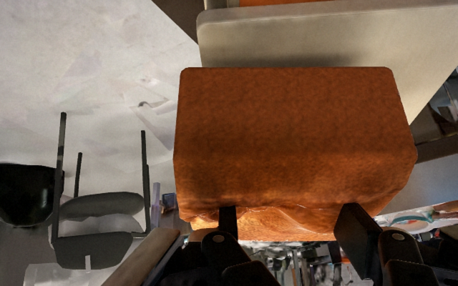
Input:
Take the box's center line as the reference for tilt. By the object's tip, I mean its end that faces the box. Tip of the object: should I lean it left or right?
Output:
Left.

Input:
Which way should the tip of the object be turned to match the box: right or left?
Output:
Left

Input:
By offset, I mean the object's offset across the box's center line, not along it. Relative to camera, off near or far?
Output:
Near

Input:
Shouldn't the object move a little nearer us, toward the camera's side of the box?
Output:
No

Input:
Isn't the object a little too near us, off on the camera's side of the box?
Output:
Yes

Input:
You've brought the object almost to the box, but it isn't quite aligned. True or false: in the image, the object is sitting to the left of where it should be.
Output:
True

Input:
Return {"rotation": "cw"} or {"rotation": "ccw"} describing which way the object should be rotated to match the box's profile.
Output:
{"rotation": "ccw"}
